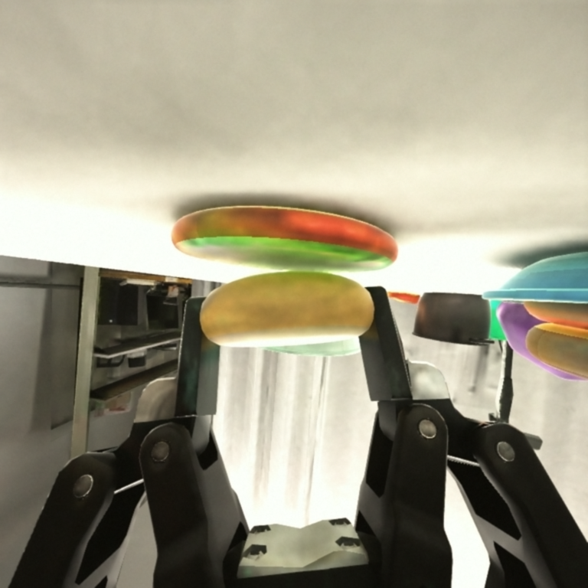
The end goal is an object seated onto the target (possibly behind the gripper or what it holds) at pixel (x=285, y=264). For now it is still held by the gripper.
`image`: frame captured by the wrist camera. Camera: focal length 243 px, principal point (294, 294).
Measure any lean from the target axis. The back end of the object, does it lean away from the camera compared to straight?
No
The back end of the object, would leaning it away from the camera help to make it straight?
Yes
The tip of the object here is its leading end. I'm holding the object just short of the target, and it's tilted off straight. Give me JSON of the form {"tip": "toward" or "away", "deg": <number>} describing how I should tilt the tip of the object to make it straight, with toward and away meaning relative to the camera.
{"tip": "toward", "deg": 14}
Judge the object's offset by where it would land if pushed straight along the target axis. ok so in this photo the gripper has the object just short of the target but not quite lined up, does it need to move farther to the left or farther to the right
farther to the left
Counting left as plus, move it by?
1.2 mm
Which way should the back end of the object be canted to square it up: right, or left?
It should be canted left.
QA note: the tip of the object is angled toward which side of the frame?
Left
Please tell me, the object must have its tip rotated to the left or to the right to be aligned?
To the right.
